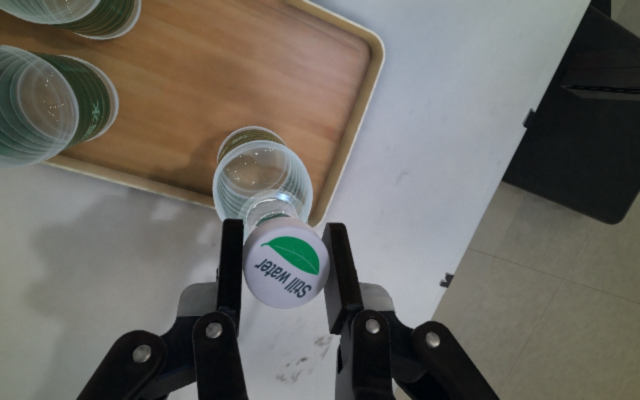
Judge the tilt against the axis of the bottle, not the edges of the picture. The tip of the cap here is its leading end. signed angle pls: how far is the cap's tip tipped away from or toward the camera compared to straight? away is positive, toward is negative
+9°

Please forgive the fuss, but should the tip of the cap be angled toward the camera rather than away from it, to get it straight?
Yes
